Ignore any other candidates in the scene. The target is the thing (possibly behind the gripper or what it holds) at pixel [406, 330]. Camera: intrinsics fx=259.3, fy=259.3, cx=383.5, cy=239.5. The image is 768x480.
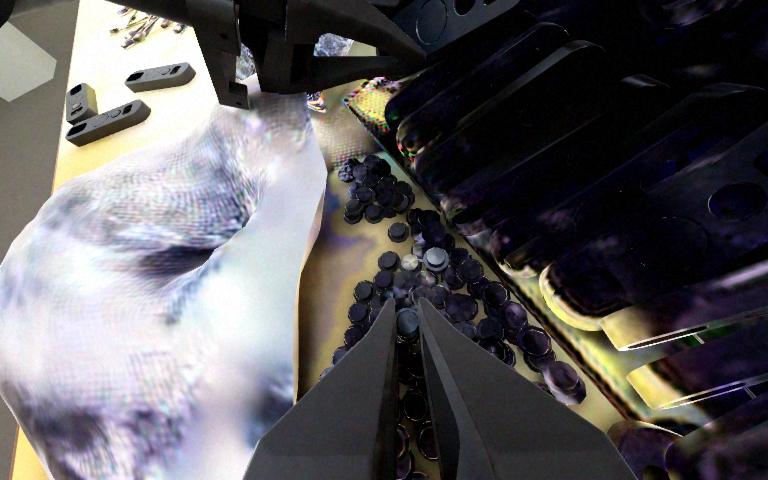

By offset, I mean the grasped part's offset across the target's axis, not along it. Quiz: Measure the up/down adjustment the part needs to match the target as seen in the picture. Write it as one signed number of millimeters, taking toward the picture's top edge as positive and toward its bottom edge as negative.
-2.7 mm
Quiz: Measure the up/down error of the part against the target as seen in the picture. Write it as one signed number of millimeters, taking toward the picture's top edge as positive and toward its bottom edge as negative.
+2.7 mm
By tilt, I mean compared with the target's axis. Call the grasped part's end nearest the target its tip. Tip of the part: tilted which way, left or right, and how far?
9° to the left
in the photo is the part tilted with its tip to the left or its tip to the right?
left
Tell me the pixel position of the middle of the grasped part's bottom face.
(407, 322)
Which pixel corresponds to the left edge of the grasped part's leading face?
(392, 323)
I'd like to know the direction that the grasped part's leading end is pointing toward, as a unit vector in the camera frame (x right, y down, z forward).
[0.05, 0.38, 0.92]
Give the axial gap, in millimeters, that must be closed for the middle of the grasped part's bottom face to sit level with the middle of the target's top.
Unclear when looking along the axis: roughly 1 to 15 mm. A look from the side would help.
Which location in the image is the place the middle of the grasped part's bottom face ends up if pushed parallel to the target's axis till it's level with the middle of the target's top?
(408, 324)
